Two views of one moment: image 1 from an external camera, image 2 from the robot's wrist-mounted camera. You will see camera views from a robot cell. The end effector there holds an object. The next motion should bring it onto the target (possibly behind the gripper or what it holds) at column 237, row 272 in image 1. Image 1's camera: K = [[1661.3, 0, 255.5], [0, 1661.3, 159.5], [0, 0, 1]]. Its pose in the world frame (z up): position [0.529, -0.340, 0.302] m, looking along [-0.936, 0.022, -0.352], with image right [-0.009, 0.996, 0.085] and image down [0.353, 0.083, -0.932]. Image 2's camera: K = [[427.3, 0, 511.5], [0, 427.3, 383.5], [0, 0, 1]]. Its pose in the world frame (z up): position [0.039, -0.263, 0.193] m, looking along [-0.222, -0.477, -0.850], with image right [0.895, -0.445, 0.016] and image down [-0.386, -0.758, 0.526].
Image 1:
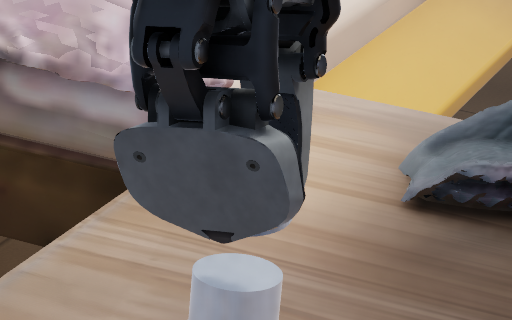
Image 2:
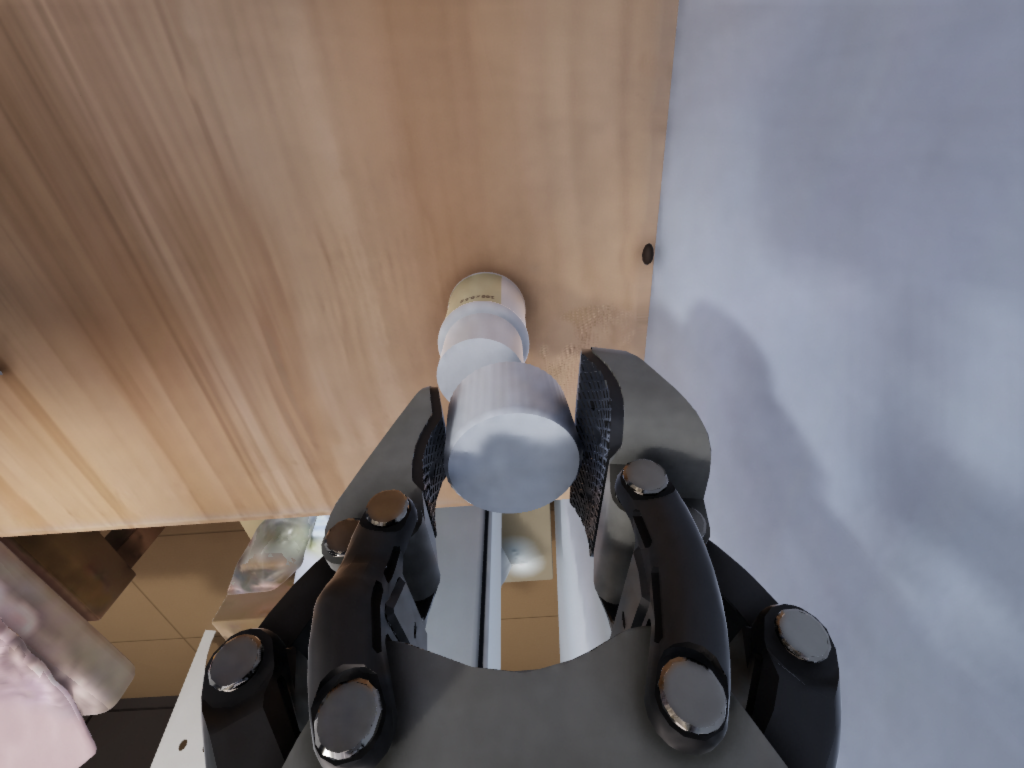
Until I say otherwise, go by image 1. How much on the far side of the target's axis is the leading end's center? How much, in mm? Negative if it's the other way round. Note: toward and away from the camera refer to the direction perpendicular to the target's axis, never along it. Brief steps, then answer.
Image 1: leading end at (239, 212), target at (237, 272)
Image 2: leading end at (507, 414), target at (480, 378)
Let g be the gap along the axis, d the offset away from image 1's camera, and s the offset to the right in image 1
s ≈ -1.4 mm
In image 1 it looks 20.2 mm out along the axis: 0.91 g + 0.41 d = 20.2
In image 2 it looks 9.2 mm across the axis (right is positive): -0.85 d - 0.53 s = 9.2
Solving: g = 26.7 mm, d = -10.0 mm
Final answer: -10.0
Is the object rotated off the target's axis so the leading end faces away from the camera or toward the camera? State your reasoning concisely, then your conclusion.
If it were straight, the object would be seen about 68° from end-on
It's seen about 64° from end-on
Its tail end leans 68 - 64 = 4° toward the camera, so its leading end points away from the camera
Final answer: away
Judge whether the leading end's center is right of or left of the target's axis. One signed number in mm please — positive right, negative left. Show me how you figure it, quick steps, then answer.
Leading end at (239, 212), target at (237, 272)
Gap along the axis ≈ 26.8 mm
Pushed straight on, it lands at (232, 283)
Its miss has a component of 4.0 px left
Scale that way ≈ 2.86 px/mm
Offset = 4.0 / 2.86 = 1.4 mm
Final answer: -1.4
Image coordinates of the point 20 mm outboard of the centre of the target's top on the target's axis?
(242, 219)
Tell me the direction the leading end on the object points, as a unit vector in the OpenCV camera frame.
[-0.07, 0.91, 0.41]
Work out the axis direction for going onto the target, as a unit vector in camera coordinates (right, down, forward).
[-0.09, 0.93, 0.35]
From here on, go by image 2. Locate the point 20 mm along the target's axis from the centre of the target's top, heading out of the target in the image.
(478, 409)
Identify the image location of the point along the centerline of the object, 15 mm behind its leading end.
(511, 445)
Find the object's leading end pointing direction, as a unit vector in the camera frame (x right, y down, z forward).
[-0.08, -0.51, 0.85]
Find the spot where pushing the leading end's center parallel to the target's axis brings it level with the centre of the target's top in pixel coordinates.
(507, 370)
